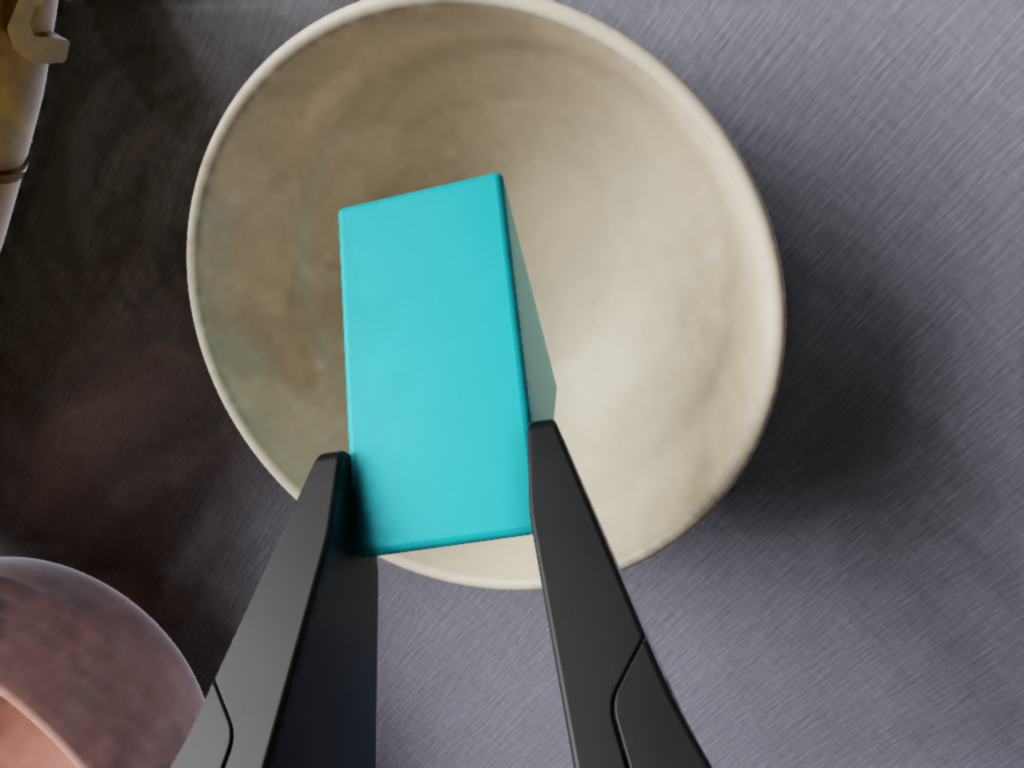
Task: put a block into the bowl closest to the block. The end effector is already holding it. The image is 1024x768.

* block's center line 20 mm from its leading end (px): (432, 352)
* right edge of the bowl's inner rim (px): (769, 361)
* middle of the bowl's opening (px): (457, 331)
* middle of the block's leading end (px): (453, 302)
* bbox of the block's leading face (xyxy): [338, 169, 558, 415]
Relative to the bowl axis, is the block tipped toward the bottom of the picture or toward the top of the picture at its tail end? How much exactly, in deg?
5° down
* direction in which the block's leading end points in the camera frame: [0.10, -0.47, 0.88]
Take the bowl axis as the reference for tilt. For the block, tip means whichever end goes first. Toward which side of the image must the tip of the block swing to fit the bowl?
Right
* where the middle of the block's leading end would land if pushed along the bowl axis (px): (470, 287)
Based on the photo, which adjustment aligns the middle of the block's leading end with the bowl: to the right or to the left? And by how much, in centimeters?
0.28 cm left
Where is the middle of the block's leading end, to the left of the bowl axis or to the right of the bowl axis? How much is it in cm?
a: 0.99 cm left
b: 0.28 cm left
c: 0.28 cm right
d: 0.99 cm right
c
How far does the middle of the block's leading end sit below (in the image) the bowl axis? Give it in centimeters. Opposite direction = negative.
-0.88
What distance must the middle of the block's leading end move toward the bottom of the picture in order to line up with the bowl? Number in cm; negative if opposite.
0.88
